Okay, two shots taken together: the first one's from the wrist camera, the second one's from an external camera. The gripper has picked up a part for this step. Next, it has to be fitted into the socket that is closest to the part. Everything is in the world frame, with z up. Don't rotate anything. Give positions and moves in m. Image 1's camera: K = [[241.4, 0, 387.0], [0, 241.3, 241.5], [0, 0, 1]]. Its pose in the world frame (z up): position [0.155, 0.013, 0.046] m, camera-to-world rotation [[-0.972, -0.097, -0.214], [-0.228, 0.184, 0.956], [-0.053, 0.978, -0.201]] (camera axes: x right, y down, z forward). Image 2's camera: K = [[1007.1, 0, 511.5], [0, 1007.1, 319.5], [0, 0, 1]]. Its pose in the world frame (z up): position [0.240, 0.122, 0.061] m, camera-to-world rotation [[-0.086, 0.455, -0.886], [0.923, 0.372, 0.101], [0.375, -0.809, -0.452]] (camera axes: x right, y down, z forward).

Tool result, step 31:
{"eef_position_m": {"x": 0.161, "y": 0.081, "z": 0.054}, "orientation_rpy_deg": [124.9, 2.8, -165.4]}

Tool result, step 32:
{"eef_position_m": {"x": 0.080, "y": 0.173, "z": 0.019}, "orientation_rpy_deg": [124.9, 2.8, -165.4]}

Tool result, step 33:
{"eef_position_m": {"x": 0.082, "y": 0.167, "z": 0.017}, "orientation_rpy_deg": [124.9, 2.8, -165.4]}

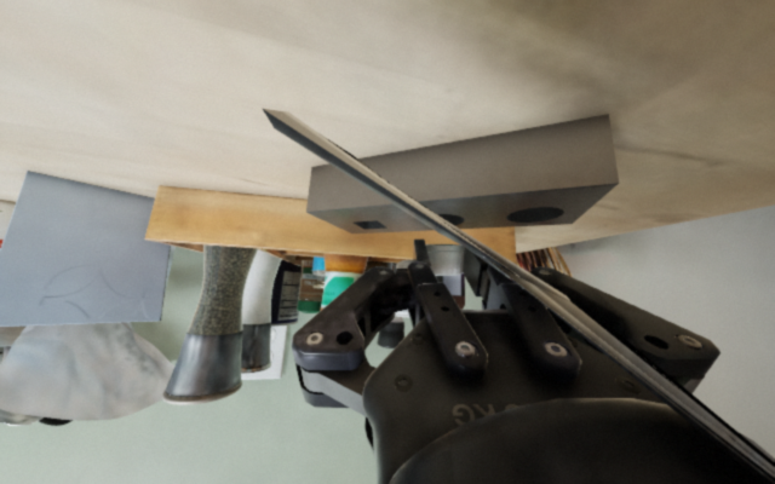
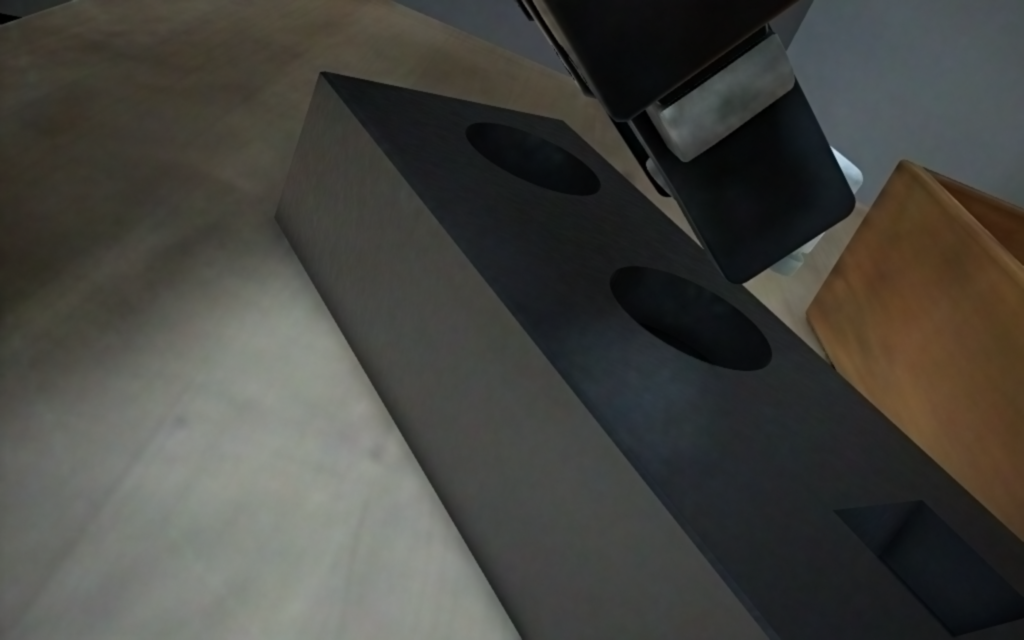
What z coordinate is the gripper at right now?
0.017 m
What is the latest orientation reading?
[124.9, 2.8, -165.4]
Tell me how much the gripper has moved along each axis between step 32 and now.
{"x": 0.002, "y": -0.006, "z": -0.002}
